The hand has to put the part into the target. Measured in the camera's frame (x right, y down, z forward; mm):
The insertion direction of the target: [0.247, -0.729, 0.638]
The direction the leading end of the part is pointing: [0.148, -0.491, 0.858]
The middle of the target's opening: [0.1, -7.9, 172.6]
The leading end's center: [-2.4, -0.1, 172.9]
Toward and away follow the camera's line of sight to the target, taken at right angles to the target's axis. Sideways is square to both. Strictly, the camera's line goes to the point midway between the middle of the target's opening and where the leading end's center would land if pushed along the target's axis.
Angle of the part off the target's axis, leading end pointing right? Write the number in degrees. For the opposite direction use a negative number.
-1

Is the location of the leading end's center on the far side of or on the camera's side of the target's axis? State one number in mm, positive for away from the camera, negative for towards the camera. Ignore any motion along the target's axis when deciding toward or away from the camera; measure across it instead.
+5.4

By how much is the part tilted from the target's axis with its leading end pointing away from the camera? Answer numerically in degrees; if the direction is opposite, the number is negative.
+20
